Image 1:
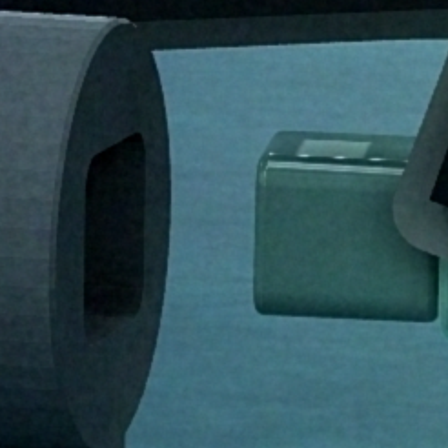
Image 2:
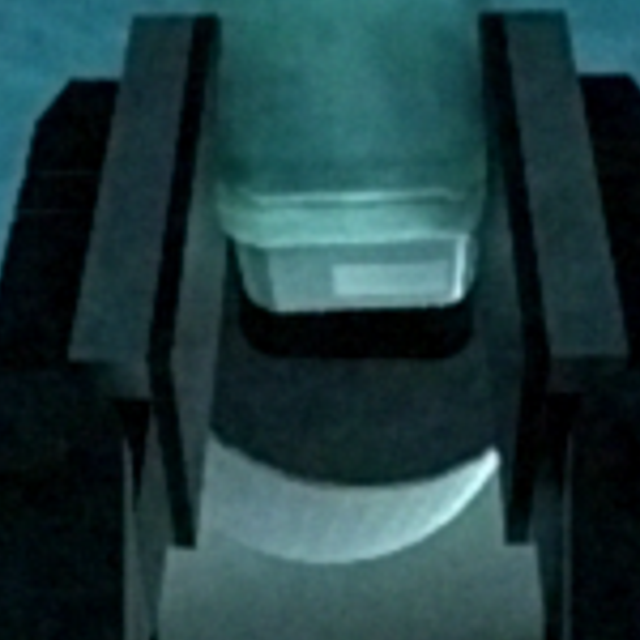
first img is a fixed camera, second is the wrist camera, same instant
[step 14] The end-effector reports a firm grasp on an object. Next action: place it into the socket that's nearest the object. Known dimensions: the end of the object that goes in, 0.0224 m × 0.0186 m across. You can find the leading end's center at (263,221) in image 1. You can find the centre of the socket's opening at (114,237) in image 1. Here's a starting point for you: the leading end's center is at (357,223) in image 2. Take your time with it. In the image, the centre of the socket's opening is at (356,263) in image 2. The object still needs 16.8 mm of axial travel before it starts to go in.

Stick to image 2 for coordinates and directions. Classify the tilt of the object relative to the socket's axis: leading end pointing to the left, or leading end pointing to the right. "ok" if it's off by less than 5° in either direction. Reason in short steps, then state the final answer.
Leading end at (357,223)
30 mm back along its center line: (347,77)
If it were straight, that would be at (400,80)
The difference has a component of 51.6 px to the left
At about 12.03 px/mm, that's 51.6 / 12.03 = 4.3 mm
Its rear end leans asin(4.3 / 30) = 8° that way, so its leading end points to the right
Answer: right

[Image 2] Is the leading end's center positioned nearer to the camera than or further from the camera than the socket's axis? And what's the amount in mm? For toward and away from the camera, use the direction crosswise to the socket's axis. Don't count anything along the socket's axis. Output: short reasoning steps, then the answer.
Image 2: leading end at (357,223), socket at (356,263)
Image 1: leading end at (263,221), socket at (114,237)
Let g be the gap along the axis, d the offset away from image 2's camera, and s the offset to the right in image 2
s ≈ -1.1 mm
In image 2 it looks 3.8 mm out along the axis: 0.39 g + 0.92 d + 0.01 s = 3.8
In image 1 it looks 16.6 mm out along the axis: 0.97 g - 0.03 d - 0.26 s = 16.6
Solving: g = 16.7 mm, d = -2.9 mm
Answer: 2.9 mm nearer

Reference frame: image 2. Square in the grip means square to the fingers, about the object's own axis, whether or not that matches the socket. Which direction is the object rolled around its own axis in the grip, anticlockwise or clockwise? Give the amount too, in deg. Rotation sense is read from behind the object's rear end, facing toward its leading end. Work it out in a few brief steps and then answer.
Across its leading end, its midline runs from (245,228) to (469,218)
Square in the fingers, that would run from (245,225) to (469,221)
So it's rolled about 2° anticlockwise
Answer: 2° anticlockwise

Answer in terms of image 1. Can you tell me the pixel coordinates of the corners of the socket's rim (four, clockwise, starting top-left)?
(85,160), (145,126), (143,311), (83,351)

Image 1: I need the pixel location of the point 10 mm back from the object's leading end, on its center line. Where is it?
(351,225)

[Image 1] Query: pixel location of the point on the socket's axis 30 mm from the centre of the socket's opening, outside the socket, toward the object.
(372,253)

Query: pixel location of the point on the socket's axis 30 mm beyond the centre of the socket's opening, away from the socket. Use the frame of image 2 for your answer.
(394,142)

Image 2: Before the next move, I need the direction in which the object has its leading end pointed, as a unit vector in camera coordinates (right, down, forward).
[0.03, 0.50, 0.87]

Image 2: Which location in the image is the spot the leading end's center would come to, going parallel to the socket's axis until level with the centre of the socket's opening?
(338,284)

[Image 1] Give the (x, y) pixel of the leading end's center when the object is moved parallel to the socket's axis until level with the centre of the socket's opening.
(119,212)

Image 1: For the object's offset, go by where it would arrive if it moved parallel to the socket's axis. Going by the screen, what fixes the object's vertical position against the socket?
Bring it lower

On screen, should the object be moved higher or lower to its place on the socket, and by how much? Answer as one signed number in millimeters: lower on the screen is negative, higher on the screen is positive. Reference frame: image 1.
-2.9 mm

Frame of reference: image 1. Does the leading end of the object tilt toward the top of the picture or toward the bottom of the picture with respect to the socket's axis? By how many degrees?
1° down
